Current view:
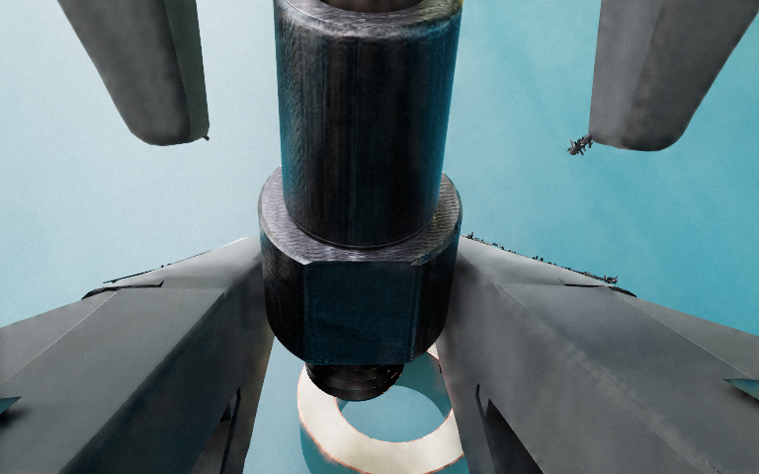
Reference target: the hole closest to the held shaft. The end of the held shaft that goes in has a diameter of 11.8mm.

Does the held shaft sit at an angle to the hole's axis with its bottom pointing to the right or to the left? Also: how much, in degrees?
Left, 1.0 degrees
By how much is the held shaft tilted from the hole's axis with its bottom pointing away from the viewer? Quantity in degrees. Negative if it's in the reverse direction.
-1.0
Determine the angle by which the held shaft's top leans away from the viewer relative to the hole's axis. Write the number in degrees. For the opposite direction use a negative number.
1.0
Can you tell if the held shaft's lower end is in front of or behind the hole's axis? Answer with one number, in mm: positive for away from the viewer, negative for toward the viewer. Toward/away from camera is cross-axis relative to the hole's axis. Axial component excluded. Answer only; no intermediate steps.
-1.7
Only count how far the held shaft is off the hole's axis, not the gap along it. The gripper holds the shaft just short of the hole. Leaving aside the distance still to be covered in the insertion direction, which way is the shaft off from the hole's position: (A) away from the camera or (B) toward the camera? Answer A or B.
B
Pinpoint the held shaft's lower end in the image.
[352, 366]
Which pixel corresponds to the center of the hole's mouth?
[394, 389]
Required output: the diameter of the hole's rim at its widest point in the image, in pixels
119 px
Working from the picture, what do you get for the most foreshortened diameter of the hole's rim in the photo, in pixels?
99 px
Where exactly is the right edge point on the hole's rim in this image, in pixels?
[454, 391]
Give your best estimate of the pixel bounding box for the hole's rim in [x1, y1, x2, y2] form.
[334, 341, 452, 442]
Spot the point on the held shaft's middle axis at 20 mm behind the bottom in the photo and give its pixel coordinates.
[356, 247]
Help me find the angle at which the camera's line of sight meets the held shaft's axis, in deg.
37.4 degrees
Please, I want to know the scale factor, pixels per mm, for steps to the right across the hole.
7.8
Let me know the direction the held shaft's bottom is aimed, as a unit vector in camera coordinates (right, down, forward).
[-0.05, 0.73, 0.68]
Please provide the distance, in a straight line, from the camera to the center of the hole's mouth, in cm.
10.2 cm
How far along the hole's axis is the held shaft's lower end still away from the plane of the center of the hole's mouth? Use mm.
6.9 mm
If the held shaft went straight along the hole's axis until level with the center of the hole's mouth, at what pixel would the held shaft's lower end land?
[352, 399]
